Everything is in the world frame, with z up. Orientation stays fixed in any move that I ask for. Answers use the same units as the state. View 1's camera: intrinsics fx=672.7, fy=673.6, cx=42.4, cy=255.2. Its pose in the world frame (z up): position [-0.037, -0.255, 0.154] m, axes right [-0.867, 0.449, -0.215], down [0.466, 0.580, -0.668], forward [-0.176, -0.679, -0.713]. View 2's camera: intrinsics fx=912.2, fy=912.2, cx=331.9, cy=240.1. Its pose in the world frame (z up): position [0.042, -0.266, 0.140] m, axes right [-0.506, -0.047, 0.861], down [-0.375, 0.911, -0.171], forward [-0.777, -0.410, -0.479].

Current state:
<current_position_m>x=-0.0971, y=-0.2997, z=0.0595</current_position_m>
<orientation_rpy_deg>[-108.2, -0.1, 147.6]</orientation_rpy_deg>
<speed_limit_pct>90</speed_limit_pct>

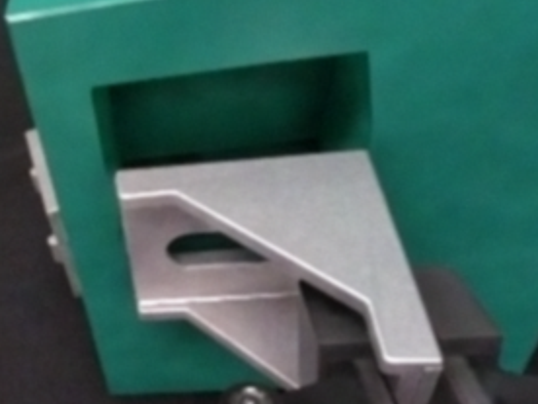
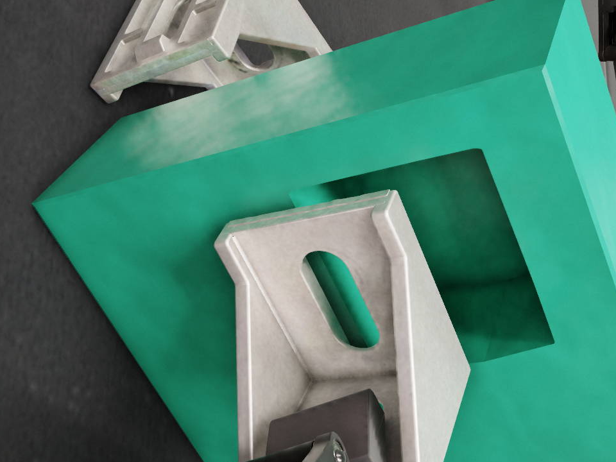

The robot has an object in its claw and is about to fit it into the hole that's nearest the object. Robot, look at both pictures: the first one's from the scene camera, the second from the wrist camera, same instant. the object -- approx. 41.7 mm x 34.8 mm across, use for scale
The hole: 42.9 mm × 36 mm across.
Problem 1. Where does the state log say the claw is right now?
x=-0.0971, y=-0.2997, z=0.0595
